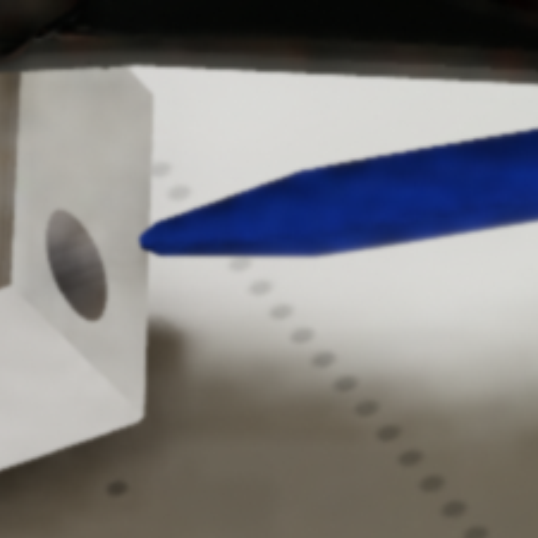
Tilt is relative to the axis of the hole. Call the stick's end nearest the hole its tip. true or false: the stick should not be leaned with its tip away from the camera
false
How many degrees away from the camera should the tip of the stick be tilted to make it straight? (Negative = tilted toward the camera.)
8°
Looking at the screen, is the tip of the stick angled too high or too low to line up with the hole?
Too high
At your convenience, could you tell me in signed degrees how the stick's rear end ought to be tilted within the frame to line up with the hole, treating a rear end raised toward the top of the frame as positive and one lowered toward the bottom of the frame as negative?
+10°
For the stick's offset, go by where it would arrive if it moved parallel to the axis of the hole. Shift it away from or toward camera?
Toward
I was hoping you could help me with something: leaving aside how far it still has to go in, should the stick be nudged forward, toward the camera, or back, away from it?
forward
